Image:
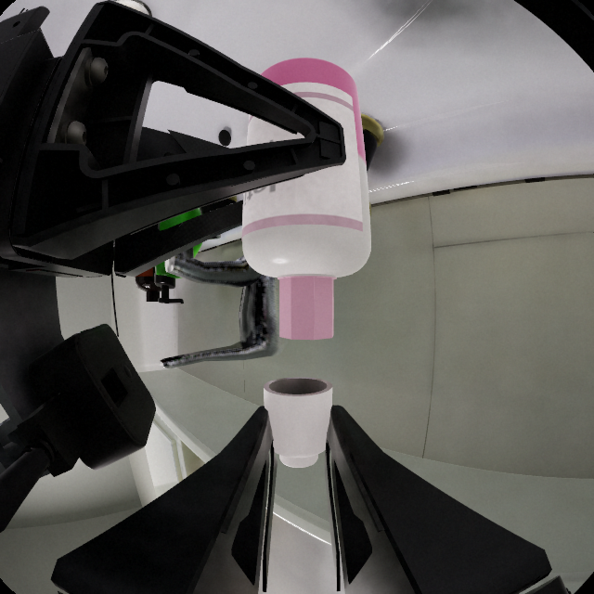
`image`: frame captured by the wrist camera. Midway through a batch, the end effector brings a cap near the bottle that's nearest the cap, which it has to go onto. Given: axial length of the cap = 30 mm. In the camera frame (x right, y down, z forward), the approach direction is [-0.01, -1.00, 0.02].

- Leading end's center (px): [297, 385]
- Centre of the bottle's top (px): [307, 336]
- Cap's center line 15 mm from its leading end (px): [298, 425]
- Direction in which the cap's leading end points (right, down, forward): [-0.01, -1.00, 0.03]
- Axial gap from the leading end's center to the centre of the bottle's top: 17 mm
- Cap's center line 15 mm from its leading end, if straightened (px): [298, 424]
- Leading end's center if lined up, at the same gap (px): [307, 385]
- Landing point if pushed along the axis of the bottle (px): [297, 336]
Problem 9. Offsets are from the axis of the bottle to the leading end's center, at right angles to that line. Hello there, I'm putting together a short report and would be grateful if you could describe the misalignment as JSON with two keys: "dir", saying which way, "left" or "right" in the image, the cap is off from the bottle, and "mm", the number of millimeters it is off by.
{"dir": "left", "mm": 3}
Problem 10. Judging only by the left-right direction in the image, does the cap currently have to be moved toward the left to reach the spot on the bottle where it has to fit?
No
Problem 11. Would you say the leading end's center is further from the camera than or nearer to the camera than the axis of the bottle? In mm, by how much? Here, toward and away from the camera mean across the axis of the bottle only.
Can't tell exactly from this view: somewhere between 8 mm nearer and 5 mm further. A closer look or another angle would help.
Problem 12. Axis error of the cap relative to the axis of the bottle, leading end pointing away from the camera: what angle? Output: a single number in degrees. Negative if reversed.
1
